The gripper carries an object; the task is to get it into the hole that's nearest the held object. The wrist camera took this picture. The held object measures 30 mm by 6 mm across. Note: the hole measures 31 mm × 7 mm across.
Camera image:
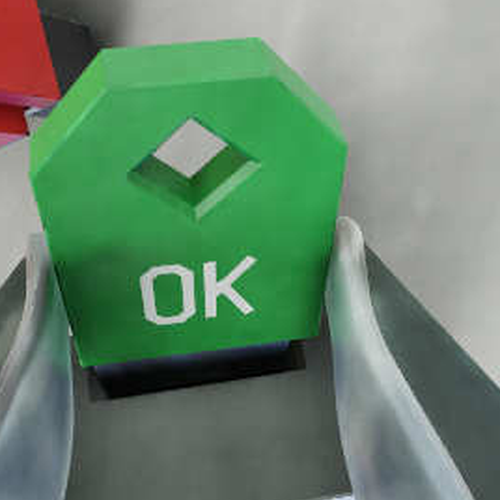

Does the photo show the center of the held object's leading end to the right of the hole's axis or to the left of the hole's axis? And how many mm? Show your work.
Leading end at (199, 333), hole at (197, 362)
Gap along the axis ≈ 12.2 mm
Pushed straight in, it lands at (199, 361)
Its miss has a component of 2.5 px to the right
Scale that way ≈ 6.99 px/mm
Offset = 2.5 / 6.99 = 0.4 mm
Answer: right, 0.4 mm
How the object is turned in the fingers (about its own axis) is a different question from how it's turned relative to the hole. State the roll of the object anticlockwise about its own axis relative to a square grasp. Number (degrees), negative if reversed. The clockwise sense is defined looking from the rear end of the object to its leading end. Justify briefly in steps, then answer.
Across its leading end, its midline runs from (80, 348) to (313, 319)
Square in the fingers, that would run from (80, 339) to (315, 328)
So it's rolled about 6° anticlockwise
Answer: +6
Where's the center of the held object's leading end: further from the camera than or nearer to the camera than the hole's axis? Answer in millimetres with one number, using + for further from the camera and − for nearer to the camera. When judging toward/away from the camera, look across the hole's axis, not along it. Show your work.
Leading end at (199, 333), hole at (197, 362)
Gap along the axis ≈ 12.2 mm
Pushed straight in, it lands at (199, 361)
Its miss has a component of 0.8 px further from the camera
Scale that way ≈ 6.73 px/mm
Offset = 0.8 / 6.73 = 0.1 mm
Answer: +0.1
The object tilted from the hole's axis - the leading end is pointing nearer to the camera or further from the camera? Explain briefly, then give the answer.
If it were straight, the object would be seen about 19° from end-on
It's seen about 36° from end-on
Its rear end leans 36 - 19 = 17° further from the camera, so its leading end points nearer to the camera
Answer: nearer
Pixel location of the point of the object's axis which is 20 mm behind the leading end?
(193, 223)
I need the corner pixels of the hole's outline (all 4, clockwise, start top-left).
(85, 355), (297, 323), (307, 368), (90, 403)
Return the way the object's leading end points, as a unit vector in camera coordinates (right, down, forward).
[-0.02, 0.64, 0.77]
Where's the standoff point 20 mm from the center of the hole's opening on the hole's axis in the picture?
(195, 313)
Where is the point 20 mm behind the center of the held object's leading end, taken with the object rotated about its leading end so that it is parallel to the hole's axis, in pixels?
(198, 271)
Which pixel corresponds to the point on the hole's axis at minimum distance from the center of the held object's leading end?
(196, 334)
